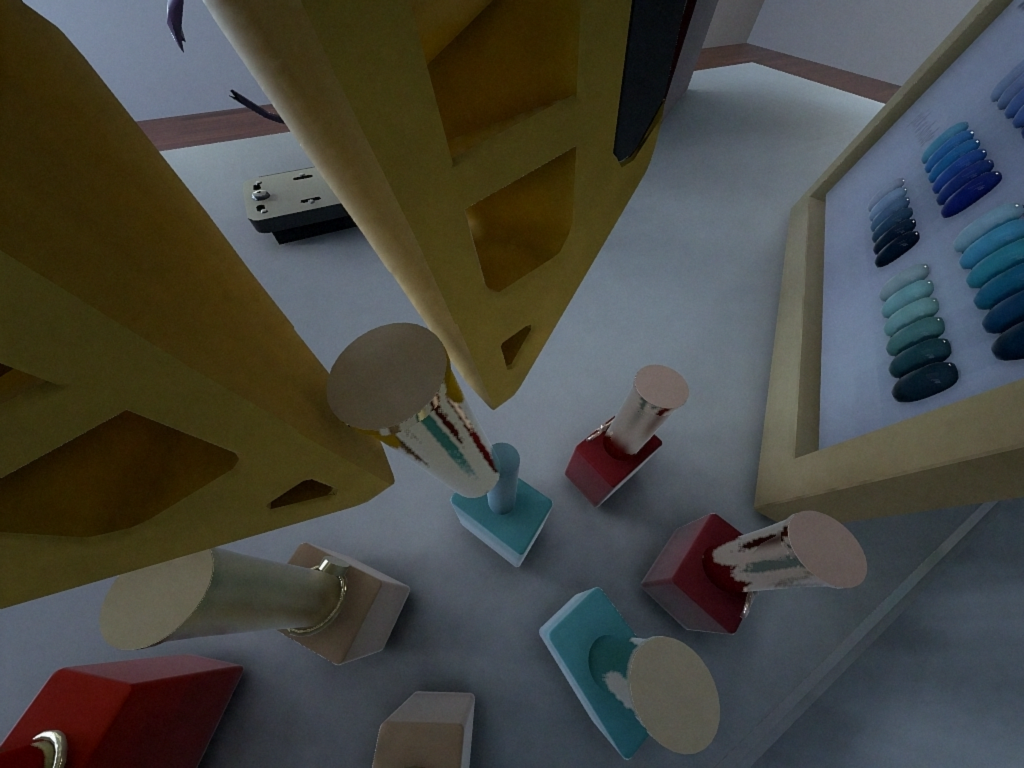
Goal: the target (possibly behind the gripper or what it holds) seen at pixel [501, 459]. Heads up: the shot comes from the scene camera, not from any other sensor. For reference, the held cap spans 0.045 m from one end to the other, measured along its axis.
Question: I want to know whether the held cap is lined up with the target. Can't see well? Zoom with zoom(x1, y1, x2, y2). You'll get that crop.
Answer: zoom(390, 360, 540, 510)
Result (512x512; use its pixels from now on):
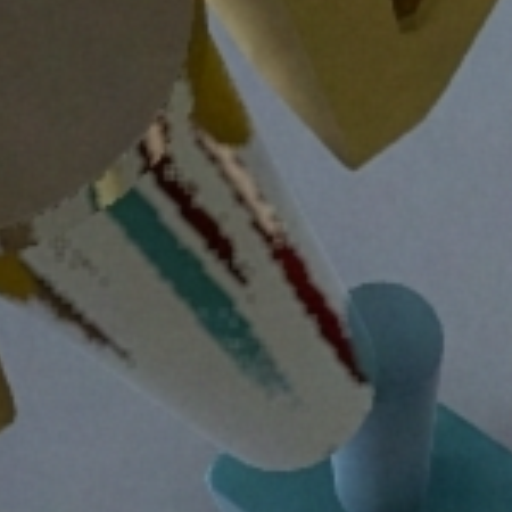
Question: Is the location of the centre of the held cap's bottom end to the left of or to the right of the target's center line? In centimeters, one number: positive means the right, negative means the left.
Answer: -0.67
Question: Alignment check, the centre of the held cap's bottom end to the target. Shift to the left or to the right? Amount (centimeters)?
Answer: Right, 0.67 cm
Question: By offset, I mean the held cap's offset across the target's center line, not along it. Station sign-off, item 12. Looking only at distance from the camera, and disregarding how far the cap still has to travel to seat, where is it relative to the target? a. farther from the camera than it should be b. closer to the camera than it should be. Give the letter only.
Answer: b
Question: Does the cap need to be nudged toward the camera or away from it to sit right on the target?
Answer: Away from it
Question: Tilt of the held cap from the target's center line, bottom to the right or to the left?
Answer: Right
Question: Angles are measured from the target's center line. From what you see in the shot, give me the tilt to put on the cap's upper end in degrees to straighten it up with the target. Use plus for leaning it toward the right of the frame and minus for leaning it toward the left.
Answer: 10°
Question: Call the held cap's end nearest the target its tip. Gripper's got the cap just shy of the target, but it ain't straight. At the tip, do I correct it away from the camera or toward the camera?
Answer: Toward
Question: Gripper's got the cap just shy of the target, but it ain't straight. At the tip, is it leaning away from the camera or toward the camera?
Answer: Away
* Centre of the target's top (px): (380, 340)
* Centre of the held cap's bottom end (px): (287, 376)
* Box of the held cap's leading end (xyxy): [199, 289, 377, 471]
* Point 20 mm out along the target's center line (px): (378, 212)
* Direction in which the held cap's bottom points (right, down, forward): [0.13, 0.49, 0.86]
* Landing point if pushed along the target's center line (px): (291, 392)
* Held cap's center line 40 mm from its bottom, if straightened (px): (215, 24)
